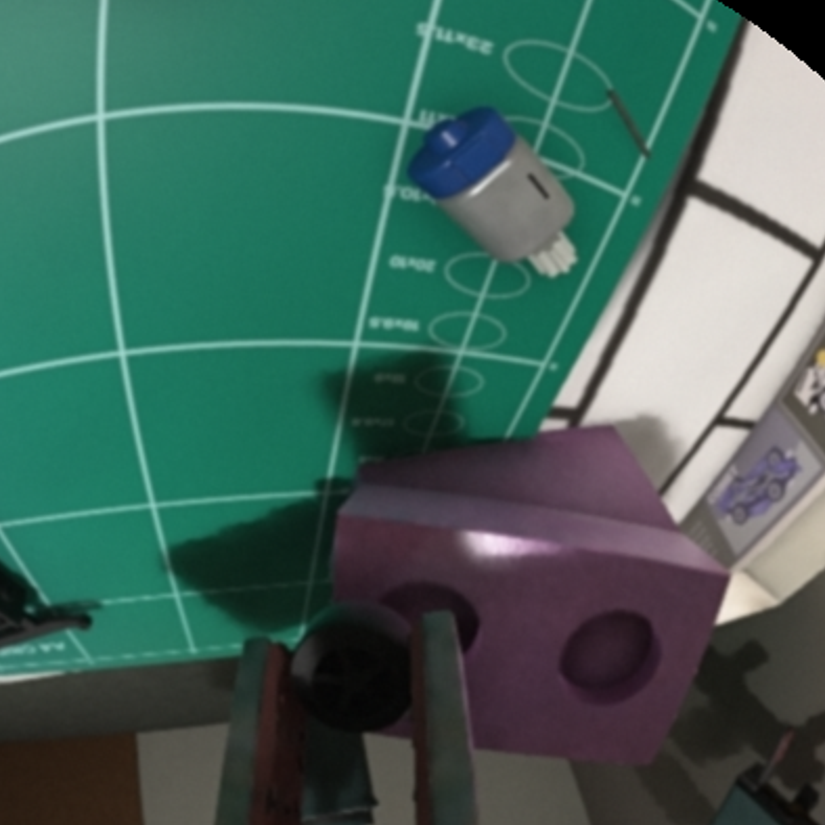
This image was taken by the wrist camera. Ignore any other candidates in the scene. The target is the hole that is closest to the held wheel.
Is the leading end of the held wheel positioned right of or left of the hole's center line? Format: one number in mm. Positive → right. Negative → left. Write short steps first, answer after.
Leading end at [361, 654], hole at [422, 635]
Gap along the axis ≈ 14.6 mm
Pushed straight in, it lands at [373, 621]
Its miss has a component of 51.5 px left
Scale that way ≈ 4.41 px/mm
Offset = 51.5 / 4.41 = 11.7 mm
Final answer: -11.7
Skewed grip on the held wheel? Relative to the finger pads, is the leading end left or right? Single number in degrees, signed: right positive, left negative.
0
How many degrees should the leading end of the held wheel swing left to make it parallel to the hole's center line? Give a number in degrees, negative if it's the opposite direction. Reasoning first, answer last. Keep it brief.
Leading end at [361, 654]
10 mm back along its center line: [353, 679]
If it were straight, that would be at [352, 682]
The difference has a component of 0.4 px right
At about 5.45 px/mm, that's 0.4 / 5.45 = 0.1 mm
Its rear end leans asin(0.1 / 10) = 1° that way, so its leading end points left
Final answer: -1
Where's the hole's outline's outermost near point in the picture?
[436, 582]
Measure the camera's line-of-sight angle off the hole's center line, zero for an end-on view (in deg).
29 degrees
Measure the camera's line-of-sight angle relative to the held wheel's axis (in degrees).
29 degrees
